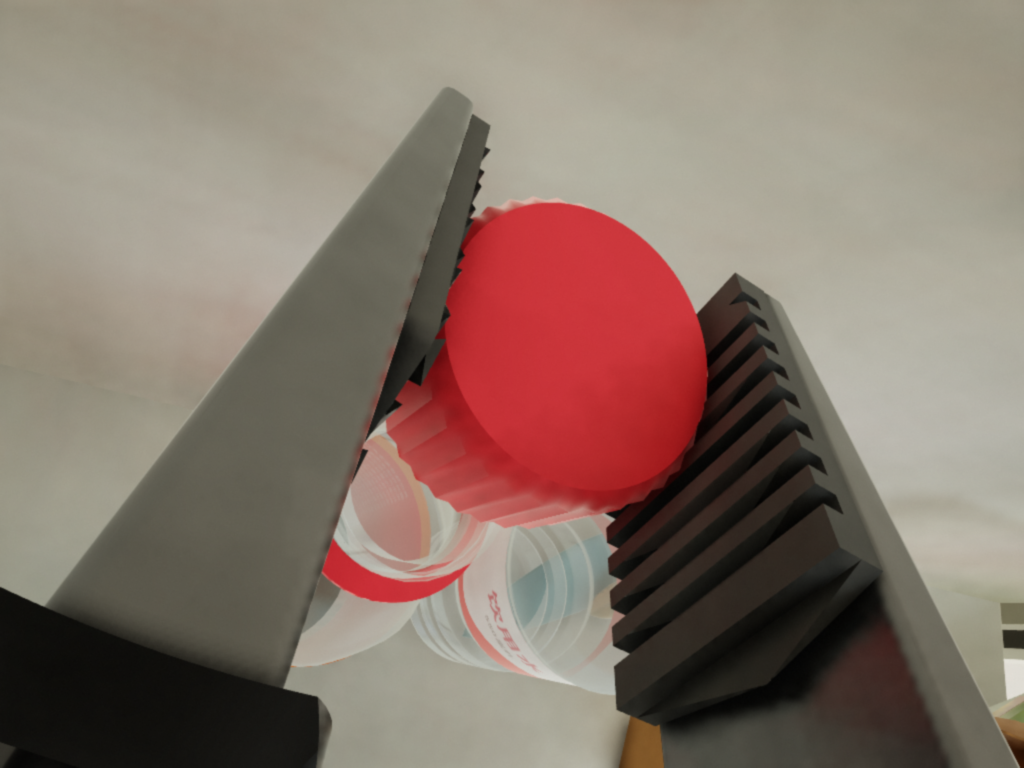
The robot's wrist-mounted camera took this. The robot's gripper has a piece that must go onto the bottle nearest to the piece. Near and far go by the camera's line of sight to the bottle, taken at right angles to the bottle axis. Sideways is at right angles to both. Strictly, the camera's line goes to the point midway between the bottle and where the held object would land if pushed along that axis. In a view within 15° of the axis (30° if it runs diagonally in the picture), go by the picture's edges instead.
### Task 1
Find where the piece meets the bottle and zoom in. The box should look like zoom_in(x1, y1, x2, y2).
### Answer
zoom_in(210, 190, 720, 700)
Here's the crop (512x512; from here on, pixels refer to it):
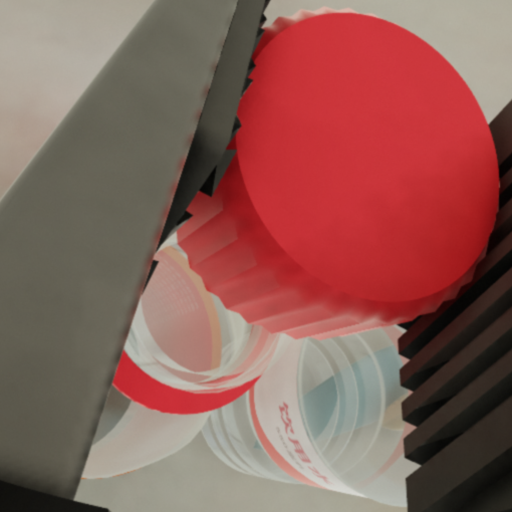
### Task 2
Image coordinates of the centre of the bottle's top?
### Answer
[219, 295]
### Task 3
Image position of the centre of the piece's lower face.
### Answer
[300, 198]
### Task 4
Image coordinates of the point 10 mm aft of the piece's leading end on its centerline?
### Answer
[344, 171]
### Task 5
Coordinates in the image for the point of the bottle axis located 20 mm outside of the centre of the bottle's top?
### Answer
[275, 271]
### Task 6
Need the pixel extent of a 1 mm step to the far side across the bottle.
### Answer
6.7
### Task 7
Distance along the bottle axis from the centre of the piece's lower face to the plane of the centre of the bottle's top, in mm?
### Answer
30 mm
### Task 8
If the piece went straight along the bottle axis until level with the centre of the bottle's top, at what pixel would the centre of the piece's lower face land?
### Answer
[209, 252]
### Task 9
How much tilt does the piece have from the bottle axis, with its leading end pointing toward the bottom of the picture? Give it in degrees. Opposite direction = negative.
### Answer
1
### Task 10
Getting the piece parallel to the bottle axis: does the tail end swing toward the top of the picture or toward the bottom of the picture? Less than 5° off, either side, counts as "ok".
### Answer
ok
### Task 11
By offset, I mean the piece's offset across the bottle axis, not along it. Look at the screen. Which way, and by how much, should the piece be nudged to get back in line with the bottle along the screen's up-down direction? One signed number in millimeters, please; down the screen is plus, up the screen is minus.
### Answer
+6 mm
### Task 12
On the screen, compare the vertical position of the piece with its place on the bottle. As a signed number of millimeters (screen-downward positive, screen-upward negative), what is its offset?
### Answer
-6 mm
